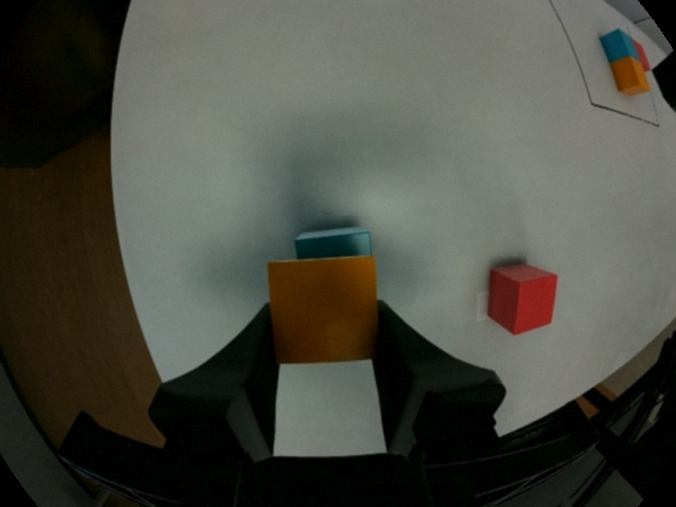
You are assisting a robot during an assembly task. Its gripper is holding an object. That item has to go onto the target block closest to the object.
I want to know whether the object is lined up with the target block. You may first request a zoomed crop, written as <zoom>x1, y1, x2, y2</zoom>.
<zoom>260, 230, 440, 410</zoom>
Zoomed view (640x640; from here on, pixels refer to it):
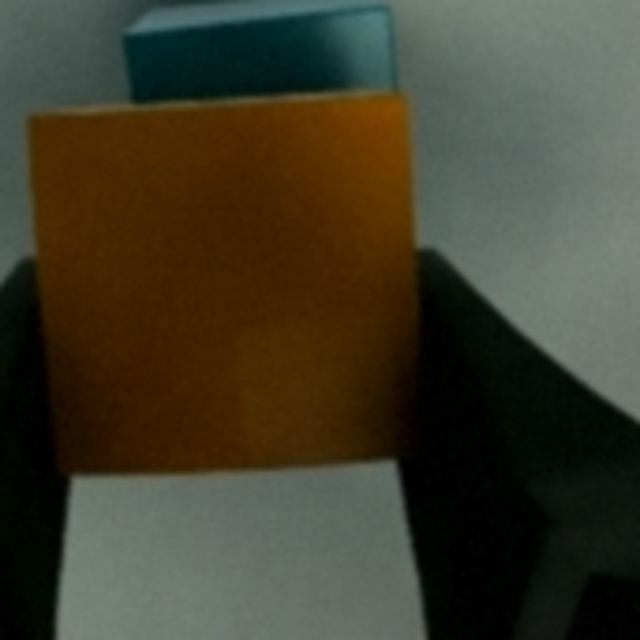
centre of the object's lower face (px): (233, 237)
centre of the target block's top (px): (270, 151)
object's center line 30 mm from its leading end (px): (228, 277)
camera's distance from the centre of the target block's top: 14.5 cm
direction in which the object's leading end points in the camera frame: [-0.03, 0.01, 1.00]

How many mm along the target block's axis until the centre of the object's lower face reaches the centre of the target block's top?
Can't tell exactly when looking along the axis: about 0 to 11 mm. A side view would settle it.
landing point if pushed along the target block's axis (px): (233, 218)

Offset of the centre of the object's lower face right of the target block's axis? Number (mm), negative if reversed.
-6.1

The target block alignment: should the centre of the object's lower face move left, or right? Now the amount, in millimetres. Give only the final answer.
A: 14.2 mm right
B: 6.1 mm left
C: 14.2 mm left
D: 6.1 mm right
D

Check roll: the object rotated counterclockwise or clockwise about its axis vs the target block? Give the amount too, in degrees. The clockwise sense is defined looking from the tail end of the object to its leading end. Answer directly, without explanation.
clockwise, 3°

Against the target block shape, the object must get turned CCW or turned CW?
CCW

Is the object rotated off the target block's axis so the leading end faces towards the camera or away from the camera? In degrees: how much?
away, 10°

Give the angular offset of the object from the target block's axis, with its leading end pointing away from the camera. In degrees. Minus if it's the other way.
10

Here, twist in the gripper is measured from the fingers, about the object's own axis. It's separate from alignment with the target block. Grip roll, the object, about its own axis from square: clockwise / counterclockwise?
counterclockwise

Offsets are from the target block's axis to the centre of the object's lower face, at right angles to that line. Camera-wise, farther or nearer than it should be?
Farther
